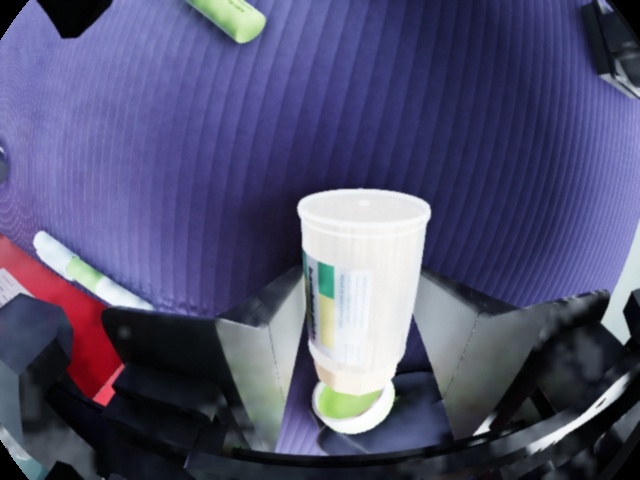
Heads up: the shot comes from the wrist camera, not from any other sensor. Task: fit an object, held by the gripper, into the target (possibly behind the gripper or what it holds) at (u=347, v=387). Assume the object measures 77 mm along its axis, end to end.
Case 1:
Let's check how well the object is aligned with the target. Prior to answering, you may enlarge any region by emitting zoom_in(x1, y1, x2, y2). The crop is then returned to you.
zoom_in(160, 140, 480, 460)
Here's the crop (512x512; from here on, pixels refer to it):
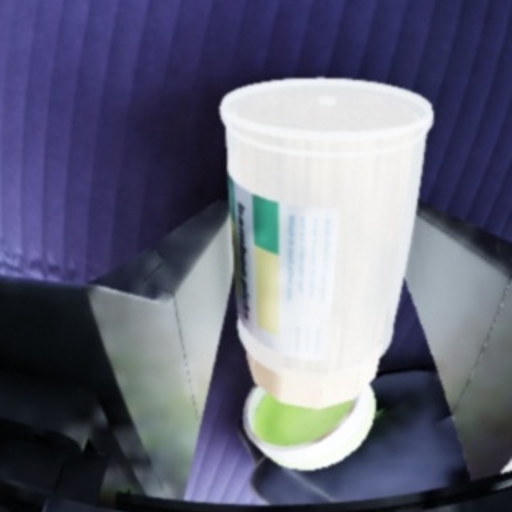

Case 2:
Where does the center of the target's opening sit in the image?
(300, 396)

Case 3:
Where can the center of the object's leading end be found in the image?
(312, 355)

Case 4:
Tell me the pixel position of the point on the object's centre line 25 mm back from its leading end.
(317, 294)

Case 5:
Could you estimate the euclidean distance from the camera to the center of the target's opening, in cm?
14.9 cm

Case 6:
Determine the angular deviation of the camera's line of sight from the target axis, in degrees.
44

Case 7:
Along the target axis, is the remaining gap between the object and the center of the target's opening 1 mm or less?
No

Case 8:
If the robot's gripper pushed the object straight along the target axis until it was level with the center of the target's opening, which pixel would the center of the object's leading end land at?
(337, 392)

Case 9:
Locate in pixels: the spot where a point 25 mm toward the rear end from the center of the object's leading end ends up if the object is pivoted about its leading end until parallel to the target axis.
(275, 298)

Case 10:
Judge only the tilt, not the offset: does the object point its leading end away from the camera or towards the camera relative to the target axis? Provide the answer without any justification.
Away

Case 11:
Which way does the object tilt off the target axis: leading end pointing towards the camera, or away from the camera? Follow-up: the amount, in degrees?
15° away

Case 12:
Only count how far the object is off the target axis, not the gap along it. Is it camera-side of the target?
Yes.

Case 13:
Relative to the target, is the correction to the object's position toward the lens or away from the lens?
Away from the lens

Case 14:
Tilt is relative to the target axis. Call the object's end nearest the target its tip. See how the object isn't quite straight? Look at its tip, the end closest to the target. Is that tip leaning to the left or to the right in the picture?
Left

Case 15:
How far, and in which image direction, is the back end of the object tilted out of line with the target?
23° to the right

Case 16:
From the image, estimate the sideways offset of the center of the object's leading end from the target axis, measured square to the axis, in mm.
13.8
